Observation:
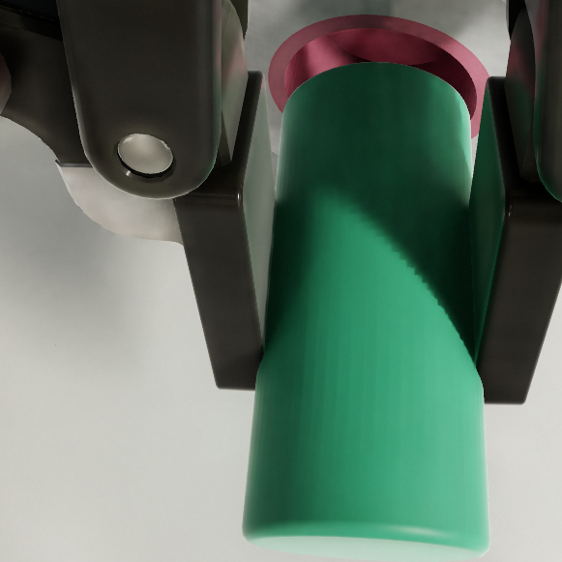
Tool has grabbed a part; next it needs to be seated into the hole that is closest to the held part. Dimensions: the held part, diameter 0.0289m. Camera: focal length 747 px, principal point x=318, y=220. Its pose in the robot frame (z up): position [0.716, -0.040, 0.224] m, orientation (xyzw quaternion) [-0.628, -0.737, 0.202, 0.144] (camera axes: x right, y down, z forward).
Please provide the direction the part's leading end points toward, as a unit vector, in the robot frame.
[-0.99, -0.11, 0.00]

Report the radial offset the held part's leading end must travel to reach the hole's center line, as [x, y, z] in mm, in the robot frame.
[0.0, 0.0, 0.1]

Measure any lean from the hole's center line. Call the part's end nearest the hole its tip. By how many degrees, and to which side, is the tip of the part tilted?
6° to the left

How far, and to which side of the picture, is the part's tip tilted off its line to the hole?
6° to the left
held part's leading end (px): x=375, y=119
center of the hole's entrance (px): x=378, y=96
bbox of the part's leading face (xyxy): [282, 57, 469, 169]
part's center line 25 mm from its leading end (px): x=371, y=265
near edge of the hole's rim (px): x=389, y=29
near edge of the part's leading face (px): x=385, y=57
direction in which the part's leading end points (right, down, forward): [0.06, -0.88, 0.48]
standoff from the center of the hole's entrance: 4.3 mm
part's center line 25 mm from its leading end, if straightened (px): x=351, y=263
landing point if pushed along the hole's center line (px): x=378, y=97
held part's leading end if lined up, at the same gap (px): x=375, y=119
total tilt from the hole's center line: 6°
